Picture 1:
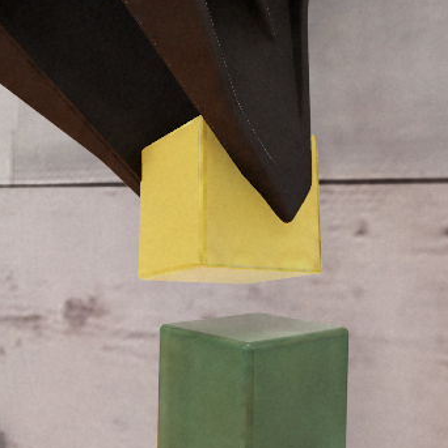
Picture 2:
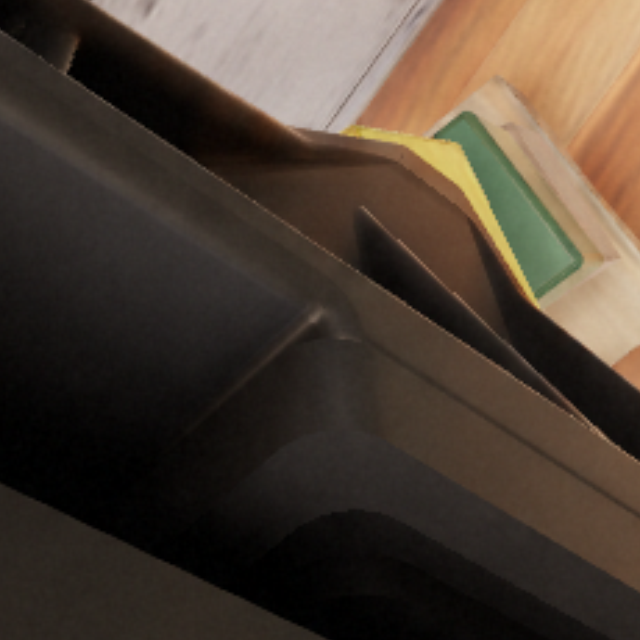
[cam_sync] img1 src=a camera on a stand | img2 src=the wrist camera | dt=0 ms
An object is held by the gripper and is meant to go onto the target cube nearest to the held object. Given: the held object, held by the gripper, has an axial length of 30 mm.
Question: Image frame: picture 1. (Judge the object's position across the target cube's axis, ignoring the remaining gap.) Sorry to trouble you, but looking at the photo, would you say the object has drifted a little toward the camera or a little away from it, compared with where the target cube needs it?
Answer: away
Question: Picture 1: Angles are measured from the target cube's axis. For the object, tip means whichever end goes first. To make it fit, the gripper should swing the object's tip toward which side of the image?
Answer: Left
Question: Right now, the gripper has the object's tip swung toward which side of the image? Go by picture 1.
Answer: Right
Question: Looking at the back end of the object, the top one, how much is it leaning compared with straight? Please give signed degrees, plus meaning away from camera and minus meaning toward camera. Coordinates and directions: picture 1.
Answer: +11°
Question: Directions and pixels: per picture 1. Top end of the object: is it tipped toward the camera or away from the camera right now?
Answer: away
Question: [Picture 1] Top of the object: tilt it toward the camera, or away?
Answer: Toward
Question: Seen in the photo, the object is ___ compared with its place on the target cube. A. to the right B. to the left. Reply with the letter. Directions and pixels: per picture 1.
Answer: B
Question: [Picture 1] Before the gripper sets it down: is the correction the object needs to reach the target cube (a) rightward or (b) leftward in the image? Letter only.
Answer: a
